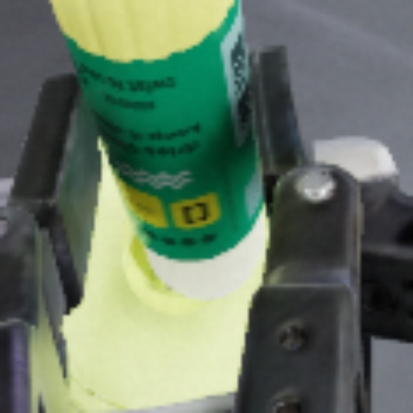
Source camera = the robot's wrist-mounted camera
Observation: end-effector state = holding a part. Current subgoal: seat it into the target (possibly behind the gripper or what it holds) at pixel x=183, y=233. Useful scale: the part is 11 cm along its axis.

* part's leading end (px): [207, 247]
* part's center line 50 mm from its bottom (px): [180, 131]
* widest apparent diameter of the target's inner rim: 113 px
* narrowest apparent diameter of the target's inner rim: 108 px
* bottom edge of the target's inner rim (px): [180, 291]
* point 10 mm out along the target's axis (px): [184, 223]
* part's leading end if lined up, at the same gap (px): [186, 213]
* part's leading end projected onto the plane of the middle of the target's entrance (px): [203, 265]
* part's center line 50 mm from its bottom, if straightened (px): [223, 189]

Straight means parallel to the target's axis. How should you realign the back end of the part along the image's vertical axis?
Tilt it down

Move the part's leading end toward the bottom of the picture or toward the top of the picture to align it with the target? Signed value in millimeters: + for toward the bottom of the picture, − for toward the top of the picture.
-7.7

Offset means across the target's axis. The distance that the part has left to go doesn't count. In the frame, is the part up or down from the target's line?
It's down from the line in the frame.

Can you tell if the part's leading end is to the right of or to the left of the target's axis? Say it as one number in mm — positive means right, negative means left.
5.4

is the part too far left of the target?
no

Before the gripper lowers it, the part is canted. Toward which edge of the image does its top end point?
Left
